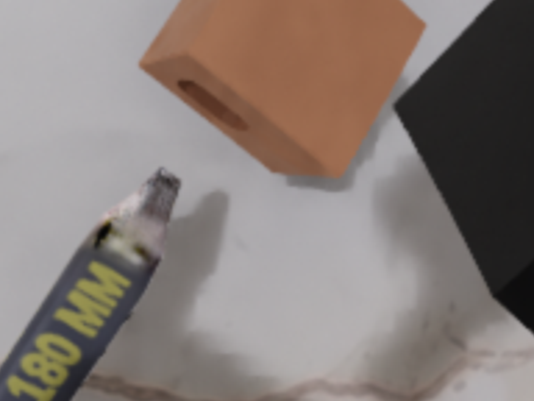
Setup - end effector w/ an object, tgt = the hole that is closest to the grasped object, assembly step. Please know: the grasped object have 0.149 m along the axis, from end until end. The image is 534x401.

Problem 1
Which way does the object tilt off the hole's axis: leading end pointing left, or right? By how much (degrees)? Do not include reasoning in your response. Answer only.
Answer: 0.5 degrees left
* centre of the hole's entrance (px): [213, 105]
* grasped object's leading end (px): [171, 173]
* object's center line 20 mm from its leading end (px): [107, 273]
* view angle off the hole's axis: 73.9 degrees
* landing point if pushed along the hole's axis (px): [215, 106]
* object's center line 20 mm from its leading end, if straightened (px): [106, 273]
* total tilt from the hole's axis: 2.4 degrees
